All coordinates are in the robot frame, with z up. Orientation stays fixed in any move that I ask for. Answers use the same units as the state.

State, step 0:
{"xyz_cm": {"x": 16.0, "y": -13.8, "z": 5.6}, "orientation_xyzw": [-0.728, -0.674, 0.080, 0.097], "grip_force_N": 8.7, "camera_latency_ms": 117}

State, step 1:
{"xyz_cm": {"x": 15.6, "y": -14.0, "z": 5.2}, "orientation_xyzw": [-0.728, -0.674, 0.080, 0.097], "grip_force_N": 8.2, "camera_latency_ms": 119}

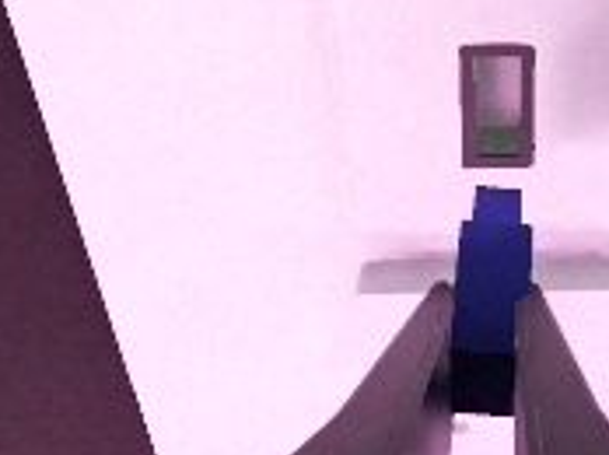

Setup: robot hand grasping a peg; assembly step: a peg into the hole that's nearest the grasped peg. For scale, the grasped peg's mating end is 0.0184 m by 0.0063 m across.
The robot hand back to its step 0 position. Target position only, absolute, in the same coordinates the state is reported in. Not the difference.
{"x": 16.0, "y": -13.8, "z": 5.6}
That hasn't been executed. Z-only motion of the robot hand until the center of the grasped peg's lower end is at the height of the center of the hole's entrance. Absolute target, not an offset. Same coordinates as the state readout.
{"x": 15.6, "y": -14.0, "z": 2.7}
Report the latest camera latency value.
119 ms
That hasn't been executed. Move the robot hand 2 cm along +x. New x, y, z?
{"x": 17.6, "y": -14.0, "z": 5.2}
